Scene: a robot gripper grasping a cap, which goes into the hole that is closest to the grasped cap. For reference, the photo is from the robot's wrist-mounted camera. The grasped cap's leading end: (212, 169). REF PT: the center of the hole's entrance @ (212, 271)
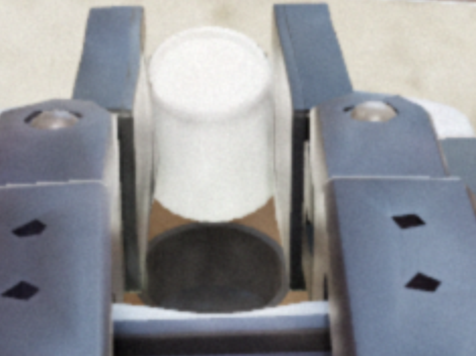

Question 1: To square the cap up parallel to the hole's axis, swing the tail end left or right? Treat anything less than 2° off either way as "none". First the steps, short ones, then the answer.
Leading end at (212, 169)
10 mm back along its center line: (211, 120)
If it were straight, that would be at (211, 106)
The difference has a component of 0.3 px left
At about 7.94 px/mm, that's 0.3 / 7.94 = 0.0 mm
Its tail end leans asin(0.0 / 10) = 0° that way
Answer: none
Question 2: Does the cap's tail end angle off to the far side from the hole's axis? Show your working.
If it were straight, the cap would be seen about 52° from end-on
It's seen about 37° from end-on
Its tail end leans 52 - 37 = 15° to the near side, so its leading end points to the far side
Answer: No
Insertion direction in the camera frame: [0.01, 0.77, 0.63]
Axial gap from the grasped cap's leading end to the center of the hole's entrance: 18.1 mm
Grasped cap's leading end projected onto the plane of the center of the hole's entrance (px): (214, 271)
